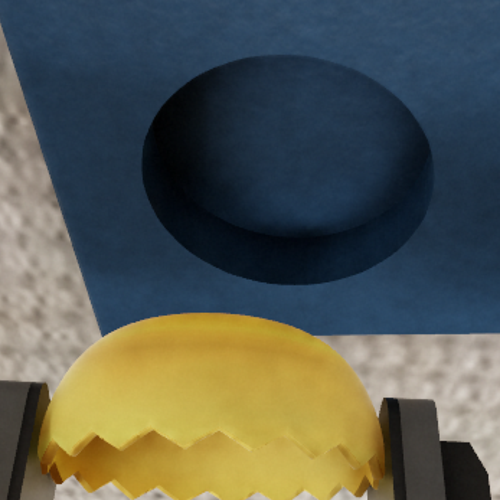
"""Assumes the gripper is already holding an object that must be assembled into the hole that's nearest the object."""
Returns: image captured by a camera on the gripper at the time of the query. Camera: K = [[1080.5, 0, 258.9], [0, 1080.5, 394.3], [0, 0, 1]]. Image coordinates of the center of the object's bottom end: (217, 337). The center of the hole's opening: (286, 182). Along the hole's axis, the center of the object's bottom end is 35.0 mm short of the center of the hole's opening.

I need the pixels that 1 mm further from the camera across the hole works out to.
4.8
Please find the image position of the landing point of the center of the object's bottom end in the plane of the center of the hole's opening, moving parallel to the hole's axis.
(240, 178)
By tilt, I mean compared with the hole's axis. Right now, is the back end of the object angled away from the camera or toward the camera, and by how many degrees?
Away from the camera, 24 degrees
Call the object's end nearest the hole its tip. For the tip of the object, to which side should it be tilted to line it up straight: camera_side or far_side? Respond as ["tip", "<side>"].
["tip", "far_side"]
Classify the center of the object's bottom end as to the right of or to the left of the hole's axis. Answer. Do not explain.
left
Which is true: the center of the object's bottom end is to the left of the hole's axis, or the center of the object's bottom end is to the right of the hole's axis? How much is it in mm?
left, 8 mm
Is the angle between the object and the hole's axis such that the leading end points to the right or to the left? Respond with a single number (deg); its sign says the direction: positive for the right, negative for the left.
-5
